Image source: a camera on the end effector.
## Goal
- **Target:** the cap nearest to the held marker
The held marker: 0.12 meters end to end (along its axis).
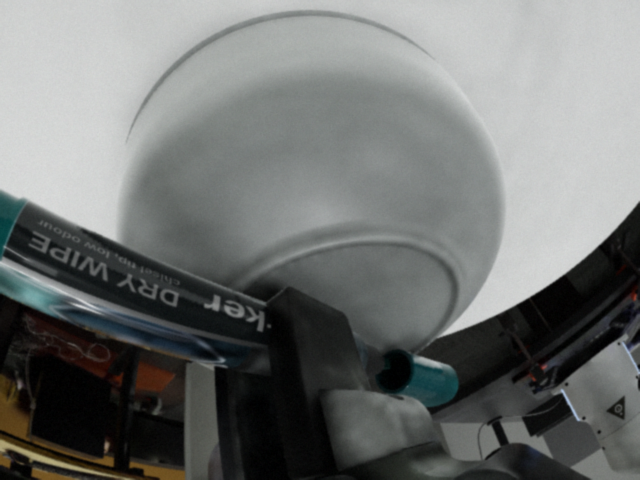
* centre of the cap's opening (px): (393, 371)
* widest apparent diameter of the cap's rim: 39 px
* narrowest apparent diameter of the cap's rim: 32 px
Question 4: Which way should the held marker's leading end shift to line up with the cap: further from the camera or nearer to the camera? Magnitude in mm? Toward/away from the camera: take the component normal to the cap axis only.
nearer, 3 mm
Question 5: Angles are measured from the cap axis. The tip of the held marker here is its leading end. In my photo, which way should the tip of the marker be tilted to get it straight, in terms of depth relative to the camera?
Toward the camera
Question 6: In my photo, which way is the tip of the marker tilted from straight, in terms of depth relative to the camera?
Away from the camera
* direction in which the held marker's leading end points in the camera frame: [0.64, 0.40, 0.66]
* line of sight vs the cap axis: 33°
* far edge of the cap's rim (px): (378, 365)
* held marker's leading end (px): (386, 364)
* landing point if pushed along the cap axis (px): (387, 365)
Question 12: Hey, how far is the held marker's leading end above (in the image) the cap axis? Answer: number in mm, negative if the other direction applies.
+1
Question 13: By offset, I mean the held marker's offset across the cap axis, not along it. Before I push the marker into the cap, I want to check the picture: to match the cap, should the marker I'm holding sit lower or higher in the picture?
lower
